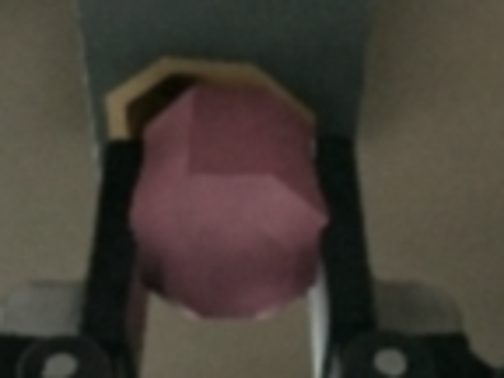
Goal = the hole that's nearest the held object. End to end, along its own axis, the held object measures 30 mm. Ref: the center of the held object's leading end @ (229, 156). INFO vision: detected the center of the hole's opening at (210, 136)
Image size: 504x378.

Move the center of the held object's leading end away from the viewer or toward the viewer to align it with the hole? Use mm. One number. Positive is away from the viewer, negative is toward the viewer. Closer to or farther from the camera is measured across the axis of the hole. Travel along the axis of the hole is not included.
3
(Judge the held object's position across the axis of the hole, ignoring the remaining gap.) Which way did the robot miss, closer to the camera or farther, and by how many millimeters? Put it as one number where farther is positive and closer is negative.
-3 mm
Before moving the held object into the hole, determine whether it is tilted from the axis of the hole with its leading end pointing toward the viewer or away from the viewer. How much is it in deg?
away, 15°
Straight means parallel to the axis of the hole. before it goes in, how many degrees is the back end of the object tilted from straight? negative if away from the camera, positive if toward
+15°
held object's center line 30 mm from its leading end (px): (228, 274)
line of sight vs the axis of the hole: 48°
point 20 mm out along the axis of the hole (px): (192, 226)
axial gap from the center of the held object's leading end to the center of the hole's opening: 6 mm
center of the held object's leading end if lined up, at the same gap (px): (205, 161)
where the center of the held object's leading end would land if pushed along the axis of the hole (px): (234, 131)
